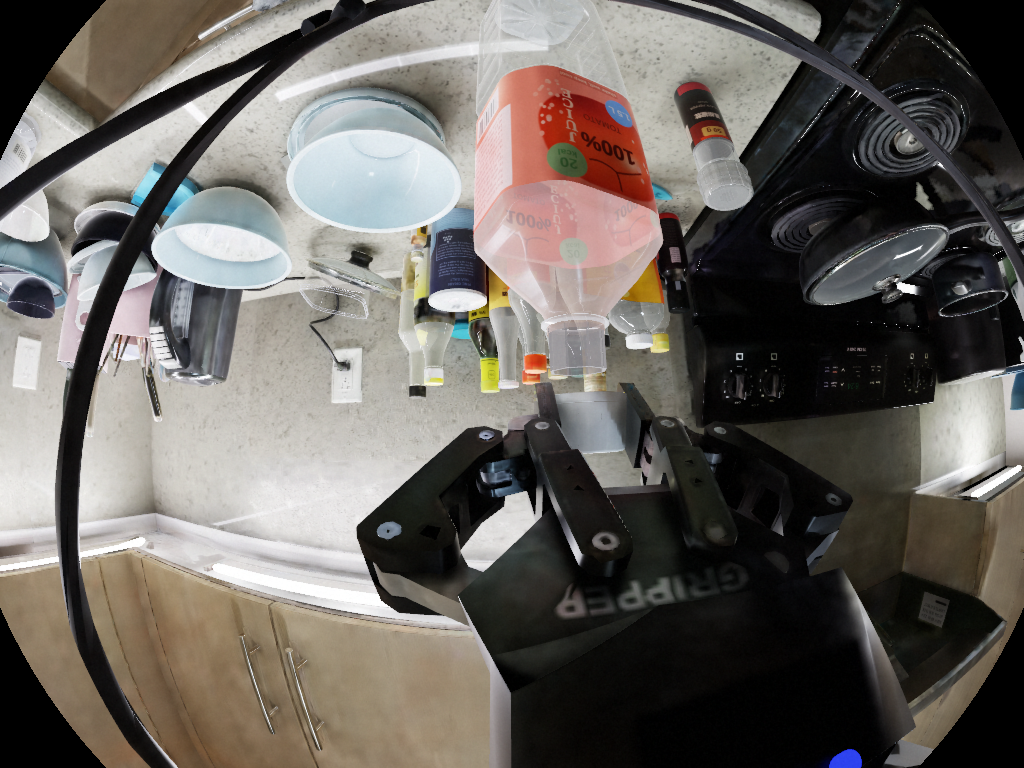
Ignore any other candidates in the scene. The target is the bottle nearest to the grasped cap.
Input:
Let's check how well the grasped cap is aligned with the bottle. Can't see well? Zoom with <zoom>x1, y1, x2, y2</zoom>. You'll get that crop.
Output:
<zoom>520, 290, 680, 450</zoom>
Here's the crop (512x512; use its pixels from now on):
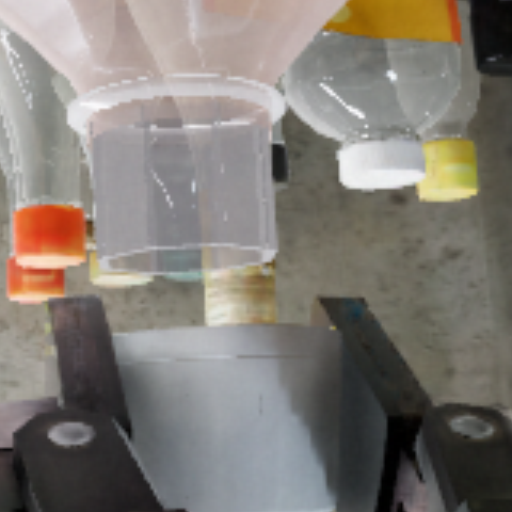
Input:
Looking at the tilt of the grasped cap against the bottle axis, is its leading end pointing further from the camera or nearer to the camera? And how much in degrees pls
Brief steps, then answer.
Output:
If it were straight, the grasped cap would be seen about 85° from end-on
It's seen about 84° from end-on
Its rear end leans 85 - 84 = 1° nearer to the camera, so its leading end points further from the camera
Final answer: 1° further
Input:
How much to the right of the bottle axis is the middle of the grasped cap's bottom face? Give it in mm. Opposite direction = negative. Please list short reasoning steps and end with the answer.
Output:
Leading end at [218, 337], bottle at [186, 260]
Gap along the axis ≈ 12.5 mm
Pushed straight on, it lands at [213, 243]
Its miss has a component of 27.5 px to the right
Scale that way ≈ 7.22 px/mm
Offset = 27.5 / 7.22 = 3.8 mm
Final answer: 3.8
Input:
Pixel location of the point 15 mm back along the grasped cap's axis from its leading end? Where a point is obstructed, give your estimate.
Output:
[222, 452]
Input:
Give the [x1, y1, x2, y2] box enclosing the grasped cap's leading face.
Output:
[95, 323, 340, 349]
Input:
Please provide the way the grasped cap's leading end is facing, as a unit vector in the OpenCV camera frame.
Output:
[-0.02, -0.99, 0.13]
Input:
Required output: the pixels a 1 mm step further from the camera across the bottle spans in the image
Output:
1.1
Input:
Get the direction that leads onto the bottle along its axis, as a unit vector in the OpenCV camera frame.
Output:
[-0.03, -0.99, 0.13]
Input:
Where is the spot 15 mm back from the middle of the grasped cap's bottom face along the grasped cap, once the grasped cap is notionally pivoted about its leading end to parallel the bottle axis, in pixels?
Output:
[223, 452]
